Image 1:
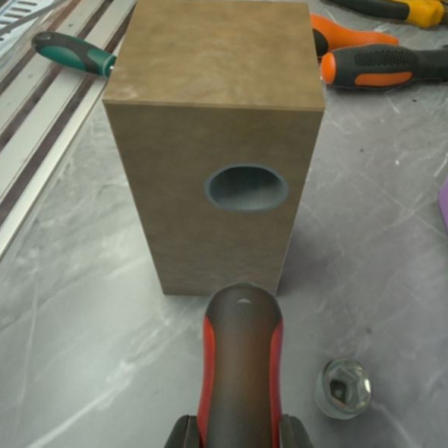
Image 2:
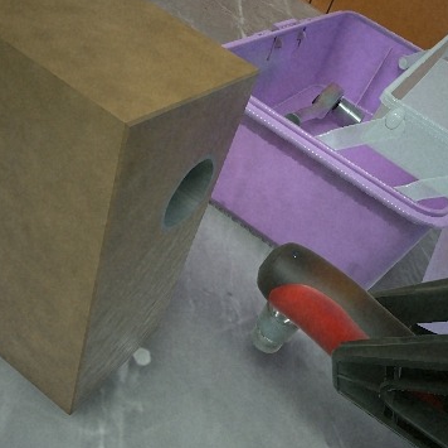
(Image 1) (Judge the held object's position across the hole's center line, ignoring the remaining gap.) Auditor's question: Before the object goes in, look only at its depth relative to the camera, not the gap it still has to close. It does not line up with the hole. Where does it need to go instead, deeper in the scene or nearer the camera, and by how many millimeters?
Nearer the camera, 2 mm
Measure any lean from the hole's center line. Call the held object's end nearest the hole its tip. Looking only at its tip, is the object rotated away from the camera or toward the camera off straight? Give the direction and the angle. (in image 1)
Toward the camera, 5°
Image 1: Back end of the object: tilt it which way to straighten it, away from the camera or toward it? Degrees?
Toward the camera, 5°
